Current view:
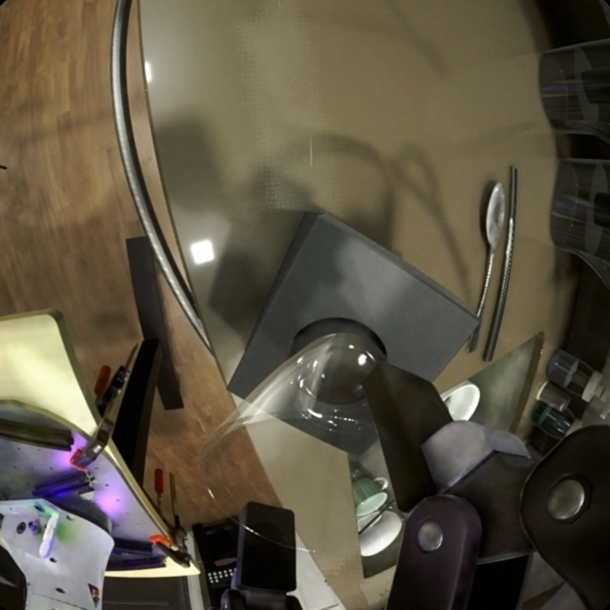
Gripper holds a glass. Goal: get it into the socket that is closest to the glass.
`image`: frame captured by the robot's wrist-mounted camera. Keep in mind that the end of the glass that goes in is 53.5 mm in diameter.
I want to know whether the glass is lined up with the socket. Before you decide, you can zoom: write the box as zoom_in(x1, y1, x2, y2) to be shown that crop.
zoom_in(190, 230, 480, 520)
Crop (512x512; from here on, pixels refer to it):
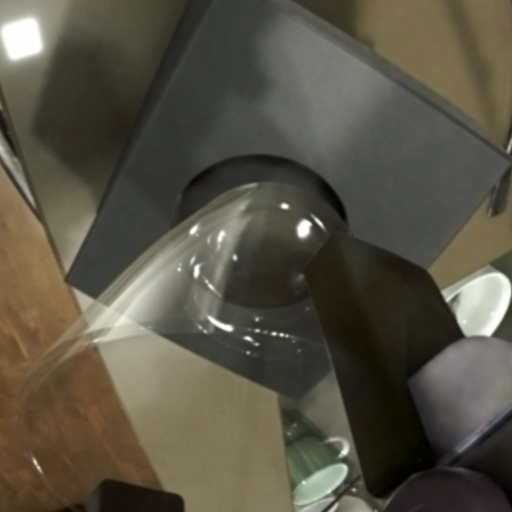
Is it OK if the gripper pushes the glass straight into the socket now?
No. Move the glass 3.4 mm left and 1.8 mm to the far side. Then slide it straight in.
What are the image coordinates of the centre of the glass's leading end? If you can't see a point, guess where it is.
[268, 253]
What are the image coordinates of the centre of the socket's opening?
[258, 238]
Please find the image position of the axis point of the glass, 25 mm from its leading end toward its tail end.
[260, 308]
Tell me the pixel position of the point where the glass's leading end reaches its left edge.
[188, 242]
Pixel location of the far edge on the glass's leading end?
[260, 315]
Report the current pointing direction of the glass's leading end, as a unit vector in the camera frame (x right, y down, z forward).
[0.19, -0.33, 0.92]
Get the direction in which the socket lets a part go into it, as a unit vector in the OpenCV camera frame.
[0.17, -0.33, 0.93]
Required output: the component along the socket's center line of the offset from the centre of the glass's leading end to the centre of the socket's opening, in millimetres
10.5 mm
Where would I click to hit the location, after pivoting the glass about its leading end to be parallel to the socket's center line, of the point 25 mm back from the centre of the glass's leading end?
[262, 308]
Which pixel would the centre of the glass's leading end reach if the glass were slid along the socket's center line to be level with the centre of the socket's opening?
[270, 234]
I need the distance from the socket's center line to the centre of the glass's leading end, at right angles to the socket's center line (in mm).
3.9 mm
